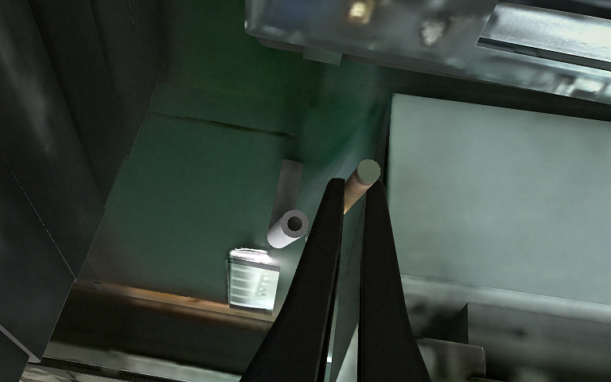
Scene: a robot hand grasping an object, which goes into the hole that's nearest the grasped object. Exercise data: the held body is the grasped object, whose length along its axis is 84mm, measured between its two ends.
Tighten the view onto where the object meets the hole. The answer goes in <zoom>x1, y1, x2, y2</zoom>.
<zoom>240, 200, 340, 300</zoom>
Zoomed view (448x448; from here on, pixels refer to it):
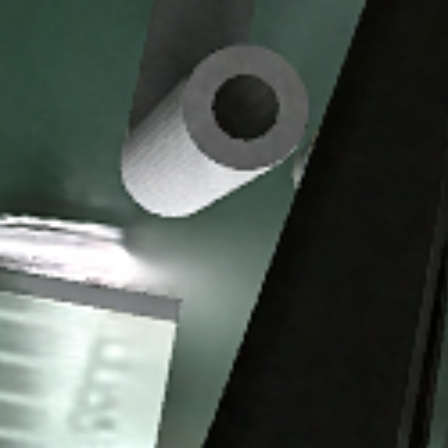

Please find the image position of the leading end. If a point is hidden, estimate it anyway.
(322, 172)

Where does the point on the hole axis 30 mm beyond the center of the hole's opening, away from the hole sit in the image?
(311, 56)

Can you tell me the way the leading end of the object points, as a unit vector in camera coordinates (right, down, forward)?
[-0.12, 0.25, 0.96]

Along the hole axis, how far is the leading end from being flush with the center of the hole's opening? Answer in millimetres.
Unclear from nearly end-on: about 6 to 27 mm. A look from the side would settle it.

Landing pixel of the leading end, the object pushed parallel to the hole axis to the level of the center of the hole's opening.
(295, 186)

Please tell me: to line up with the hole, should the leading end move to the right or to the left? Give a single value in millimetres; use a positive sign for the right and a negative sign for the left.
-4

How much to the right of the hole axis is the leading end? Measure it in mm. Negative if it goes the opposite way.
4

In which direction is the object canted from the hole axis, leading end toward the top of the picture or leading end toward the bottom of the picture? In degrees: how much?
Hard to tell from this view: somewhere between 4° up and 71° down. I'd look again from closer, or from another side.

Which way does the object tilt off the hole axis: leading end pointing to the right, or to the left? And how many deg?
Unclear from this view: probably between 29° left and 47° right. I'd look again from closer, or from another side.

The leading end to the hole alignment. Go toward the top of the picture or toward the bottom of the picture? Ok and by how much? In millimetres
up, 7 mm

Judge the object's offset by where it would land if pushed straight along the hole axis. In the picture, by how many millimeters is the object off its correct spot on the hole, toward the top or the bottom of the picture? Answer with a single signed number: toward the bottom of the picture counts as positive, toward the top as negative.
+7 mm
